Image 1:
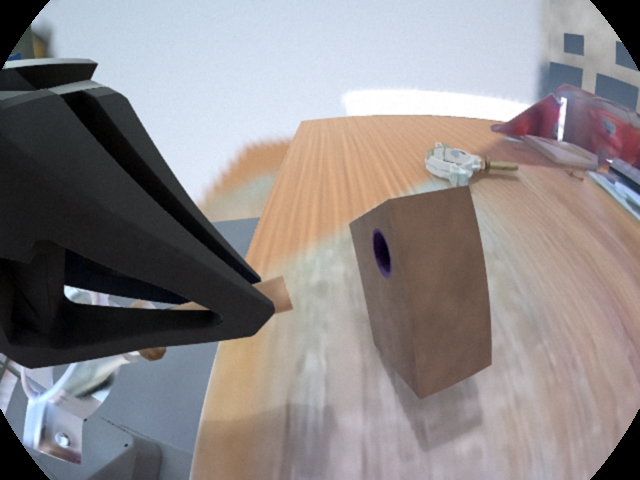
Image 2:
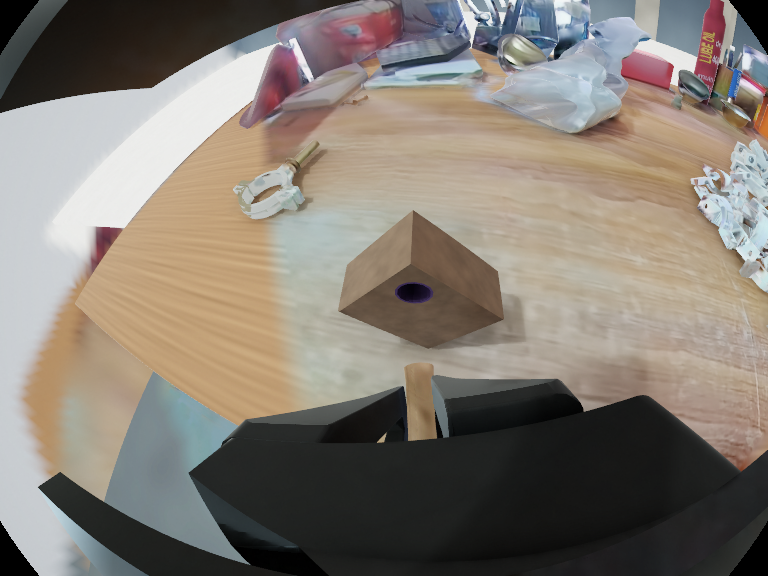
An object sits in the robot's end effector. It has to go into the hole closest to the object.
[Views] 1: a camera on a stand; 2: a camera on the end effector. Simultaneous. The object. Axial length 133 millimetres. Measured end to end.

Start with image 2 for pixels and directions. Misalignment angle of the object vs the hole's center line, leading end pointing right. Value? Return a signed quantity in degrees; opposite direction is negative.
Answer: -6.6

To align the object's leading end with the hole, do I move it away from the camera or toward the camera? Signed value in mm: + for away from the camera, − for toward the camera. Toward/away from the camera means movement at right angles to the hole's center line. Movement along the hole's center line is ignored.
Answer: -4.2

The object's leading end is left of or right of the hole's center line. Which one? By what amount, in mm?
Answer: right, 3.4 mm

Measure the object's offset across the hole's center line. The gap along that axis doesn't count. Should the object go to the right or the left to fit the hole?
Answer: It should go to the left.

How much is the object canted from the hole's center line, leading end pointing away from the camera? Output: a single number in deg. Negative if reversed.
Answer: 0.5

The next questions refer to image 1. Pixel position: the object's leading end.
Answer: (288, 292)

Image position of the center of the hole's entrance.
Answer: (381, 253)

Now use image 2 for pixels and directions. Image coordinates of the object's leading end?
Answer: (418, 367)

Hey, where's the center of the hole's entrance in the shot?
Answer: (414, 293)

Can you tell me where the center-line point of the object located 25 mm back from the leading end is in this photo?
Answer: (422, 430)

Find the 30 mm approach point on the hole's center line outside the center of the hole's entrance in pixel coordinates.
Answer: (410, 359)

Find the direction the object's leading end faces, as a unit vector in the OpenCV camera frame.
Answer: [-0.02, -0.82, 0.56]

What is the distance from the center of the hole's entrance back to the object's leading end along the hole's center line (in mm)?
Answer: 31.8 mm

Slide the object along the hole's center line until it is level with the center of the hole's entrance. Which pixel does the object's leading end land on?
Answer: (421, 298)

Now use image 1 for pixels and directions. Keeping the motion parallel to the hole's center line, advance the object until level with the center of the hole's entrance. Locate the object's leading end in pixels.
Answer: (383, 269)
